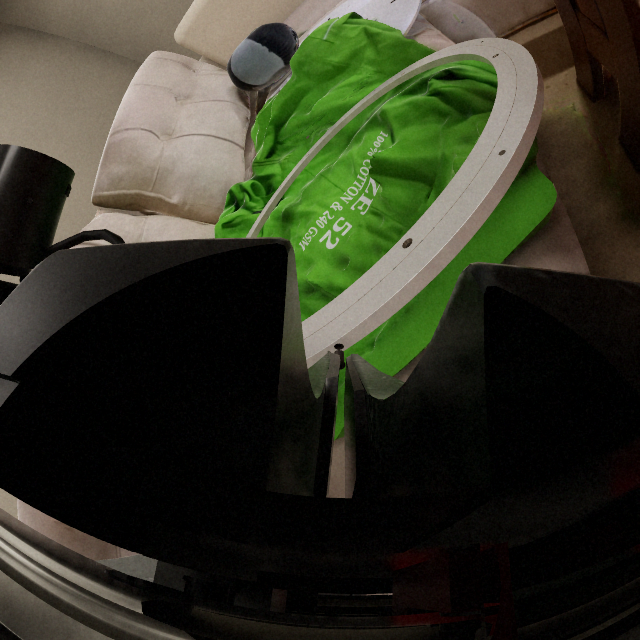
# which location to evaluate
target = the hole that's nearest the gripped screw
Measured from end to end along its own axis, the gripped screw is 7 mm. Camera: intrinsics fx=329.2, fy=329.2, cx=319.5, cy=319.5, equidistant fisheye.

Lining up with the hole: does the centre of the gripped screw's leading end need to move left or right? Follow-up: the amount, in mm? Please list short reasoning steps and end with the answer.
Leading end at (339, 352), hole at (339, 346)
Gap along the axis ≈ 8.4 mm
Pushed straight in, it lands at (338, 337)
Its miss has a component of 0.1 px left
Scale that way ≈ 2.28 px/mm
Offset = 0.1 / 2.28 = 0.0 mm
Answer: 0.0 mm
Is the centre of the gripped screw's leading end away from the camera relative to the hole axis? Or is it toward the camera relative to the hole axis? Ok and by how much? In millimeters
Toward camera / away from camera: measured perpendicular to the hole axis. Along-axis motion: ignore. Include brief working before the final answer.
Leading end at (339, 352), hole at (339, 346)
Gap along the axis ≈ 8.4 mm
Pushed straight in, it lands at (338, 337)
Its miss has a component of 8.9 px toward the camera
Scale that way ≈ 1.46 px/mm
Offset = 8.9 / 1.46 = 6.1 mm
Answer: Toward, 6.1 mm
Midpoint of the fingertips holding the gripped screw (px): (341, 351)
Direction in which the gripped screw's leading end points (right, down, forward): [0.02, -0.75, 0.66]
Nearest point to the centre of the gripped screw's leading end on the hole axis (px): (339, 361)
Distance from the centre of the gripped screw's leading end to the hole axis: 6.1 mm
